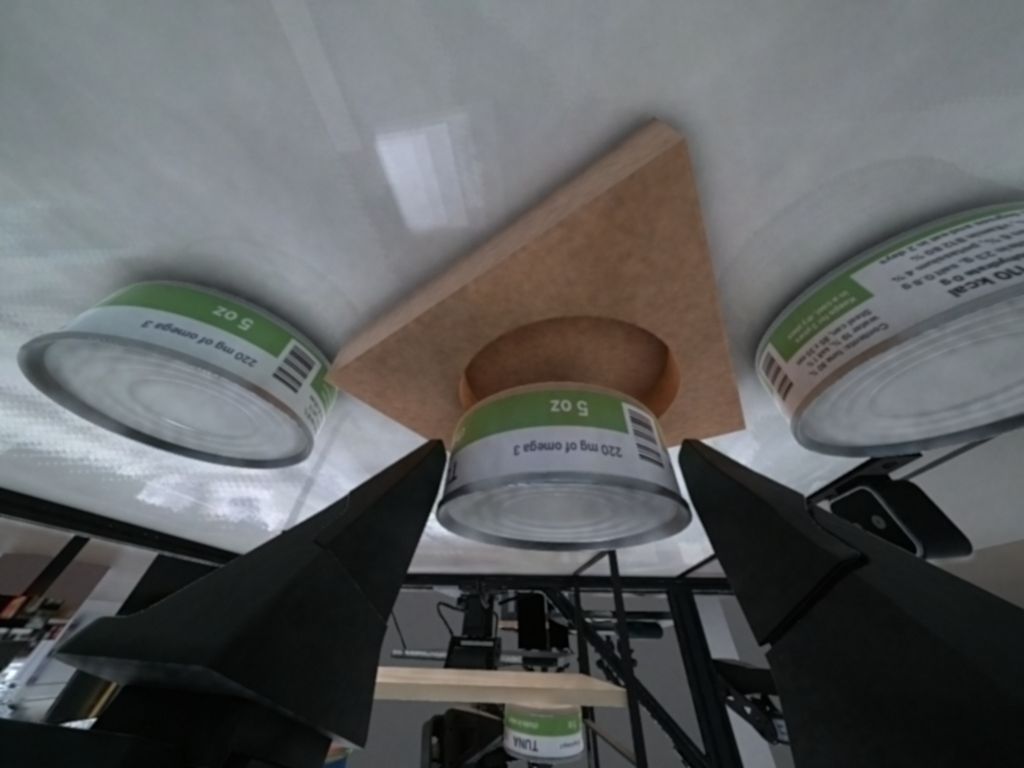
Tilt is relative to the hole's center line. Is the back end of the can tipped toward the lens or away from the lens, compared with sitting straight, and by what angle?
Away from the lens, 2°
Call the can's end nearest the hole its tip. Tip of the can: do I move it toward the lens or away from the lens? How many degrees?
Away from the lens, 2°
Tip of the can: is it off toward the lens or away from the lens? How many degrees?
Toward the lens, 2°
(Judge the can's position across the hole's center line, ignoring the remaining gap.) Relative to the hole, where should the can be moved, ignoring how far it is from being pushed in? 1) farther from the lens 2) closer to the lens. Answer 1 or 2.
2
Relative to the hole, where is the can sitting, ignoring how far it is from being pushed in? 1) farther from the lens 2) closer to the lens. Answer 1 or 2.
1
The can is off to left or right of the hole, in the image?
Left
